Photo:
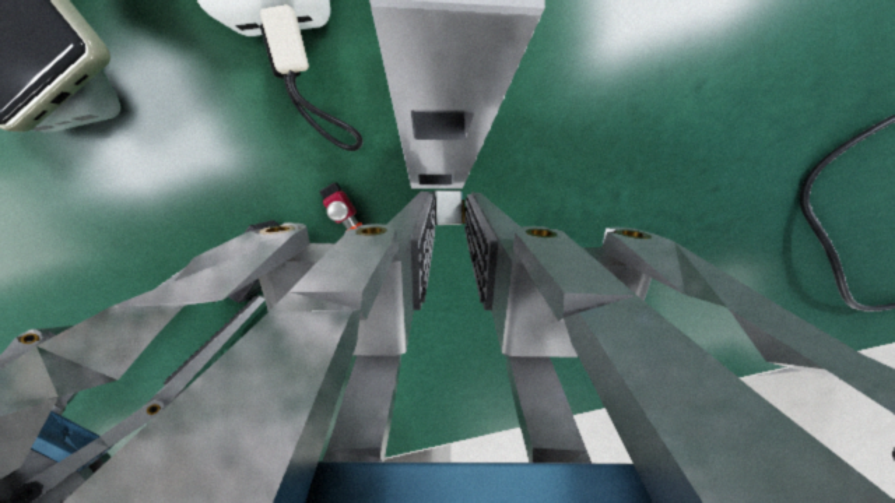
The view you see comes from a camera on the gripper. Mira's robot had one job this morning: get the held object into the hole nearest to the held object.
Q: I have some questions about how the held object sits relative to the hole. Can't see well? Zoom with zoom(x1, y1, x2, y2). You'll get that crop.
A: zoom(370, 120, 510, 260)
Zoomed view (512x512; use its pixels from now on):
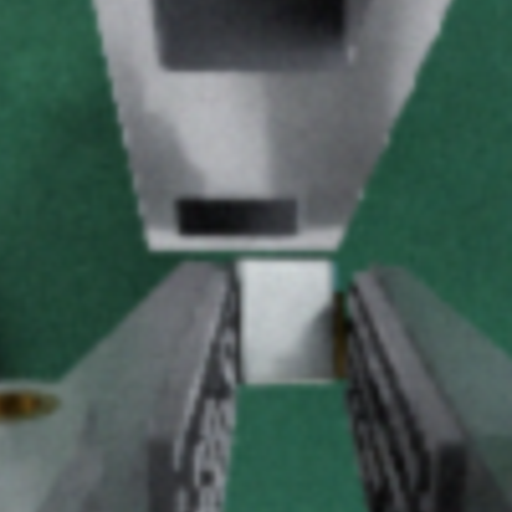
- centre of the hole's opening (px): (240, 219)
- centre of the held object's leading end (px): (270, 262)
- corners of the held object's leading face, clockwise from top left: (198, 266), (239, 255), (347, 257), (297, 268)
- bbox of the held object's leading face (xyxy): [198, 255, 347, 268]
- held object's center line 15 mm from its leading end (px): (273, 367)
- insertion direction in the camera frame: [-0.02, -1.00, 0.05]
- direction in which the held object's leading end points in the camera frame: [-0.03, -0.99, -0.13]
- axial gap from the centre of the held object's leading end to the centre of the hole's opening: 7 mm
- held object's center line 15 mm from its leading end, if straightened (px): (272, 366)
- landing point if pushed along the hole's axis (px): (269, 212)
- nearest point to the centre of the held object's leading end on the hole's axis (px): (241, 268)
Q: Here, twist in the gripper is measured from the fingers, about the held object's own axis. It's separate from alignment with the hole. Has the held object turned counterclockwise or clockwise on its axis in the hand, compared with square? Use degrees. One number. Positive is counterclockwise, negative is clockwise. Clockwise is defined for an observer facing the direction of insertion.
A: -25
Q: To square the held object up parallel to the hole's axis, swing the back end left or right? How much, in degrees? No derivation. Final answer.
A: left, 1°
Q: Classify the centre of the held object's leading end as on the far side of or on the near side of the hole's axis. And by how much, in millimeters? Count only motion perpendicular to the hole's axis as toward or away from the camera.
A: Hard to tell from this view: probably between 9 mm to the near side and 2 mm to the far side. I'd look again from closer, or from another side.
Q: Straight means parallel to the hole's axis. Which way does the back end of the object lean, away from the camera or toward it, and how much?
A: Away from the camera, 10 degrees.
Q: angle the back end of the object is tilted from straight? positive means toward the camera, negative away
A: -10°
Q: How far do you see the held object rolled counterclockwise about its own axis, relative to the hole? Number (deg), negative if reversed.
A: -20
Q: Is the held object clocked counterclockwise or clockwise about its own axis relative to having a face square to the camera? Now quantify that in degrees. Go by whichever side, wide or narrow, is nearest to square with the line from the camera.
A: clockwise, 24°
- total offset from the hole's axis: 5 mm
